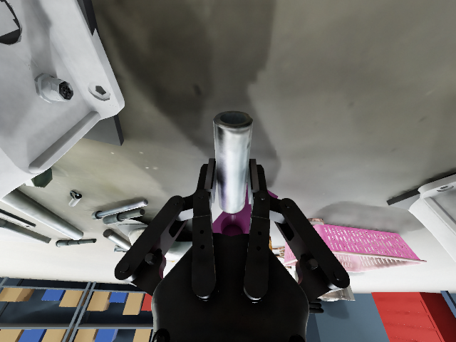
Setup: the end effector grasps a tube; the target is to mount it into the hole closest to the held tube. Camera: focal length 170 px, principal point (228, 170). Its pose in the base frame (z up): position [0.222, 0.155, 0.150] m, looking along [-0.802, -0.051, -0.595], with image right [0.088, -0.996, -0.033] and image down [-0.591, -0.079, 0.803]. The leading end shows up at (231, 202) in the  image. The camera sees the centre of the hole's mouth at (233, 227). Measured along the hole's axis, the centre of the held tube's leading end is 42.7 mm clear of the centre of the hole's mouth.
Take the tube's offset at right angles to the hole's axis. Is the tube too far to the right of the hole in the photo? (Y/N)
N
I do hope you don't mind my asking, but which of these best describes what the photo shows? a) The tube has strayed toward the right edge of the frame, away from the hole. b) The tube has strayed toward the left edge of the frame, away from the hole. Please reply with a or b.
b
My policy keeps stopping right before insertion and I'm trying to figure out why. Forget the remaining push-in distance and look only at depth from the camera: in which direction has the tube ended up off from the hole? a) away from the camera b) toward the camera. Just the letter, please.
a
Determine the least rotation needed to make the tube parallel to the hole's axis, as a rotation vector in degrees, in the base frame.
[1, -12, -1]
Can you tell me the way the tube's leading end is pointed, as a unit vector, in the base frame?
[-0.97, -0.09, 0.22]
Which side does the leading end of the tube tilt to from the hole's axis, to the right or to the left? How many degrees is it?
1 degree right
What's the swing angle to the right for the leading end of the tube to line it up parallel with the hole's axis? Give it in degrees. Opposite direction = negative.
-1
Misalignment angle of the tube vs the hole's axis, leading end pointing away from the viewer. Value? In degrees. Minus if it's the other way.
-12
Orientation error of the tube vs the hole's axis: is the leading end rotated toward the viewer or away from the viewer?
Toward
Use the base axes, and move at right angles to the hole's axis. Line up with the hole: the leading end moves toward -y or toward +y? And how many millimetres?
3.2 mm -y
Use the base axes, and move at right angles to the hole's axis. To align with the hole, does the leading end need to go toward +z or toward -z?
+z
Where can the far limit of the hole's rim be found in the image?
(233, 215)
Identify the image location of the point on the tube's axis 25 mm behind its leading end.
(231, 187)
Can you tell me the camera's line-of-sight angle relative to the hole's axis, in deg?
18
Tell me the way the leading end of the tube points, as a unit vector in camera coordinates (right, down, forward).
[0.00, 0.75, 0.66]
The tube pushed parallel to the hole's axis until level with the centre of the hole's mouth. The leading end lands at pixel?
(231, 216)
